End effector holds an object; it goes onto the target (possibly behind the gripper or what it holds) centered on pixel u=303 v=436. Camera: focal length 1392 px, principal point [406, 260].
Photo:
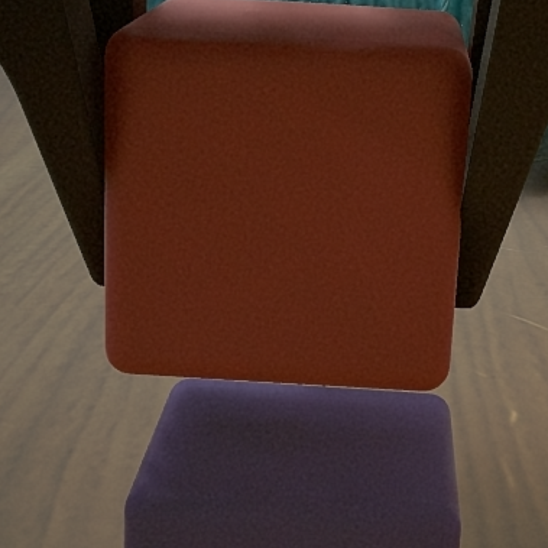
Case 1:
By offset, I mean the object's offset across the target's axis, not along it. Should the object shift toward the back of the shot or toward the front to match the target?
Toward the front
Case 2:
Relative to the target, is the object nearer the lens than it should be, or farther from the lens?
Farther
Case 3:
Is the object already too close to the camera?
No
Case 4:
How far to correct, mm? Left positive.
-3 mm
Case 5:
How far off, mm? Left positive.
3 mm
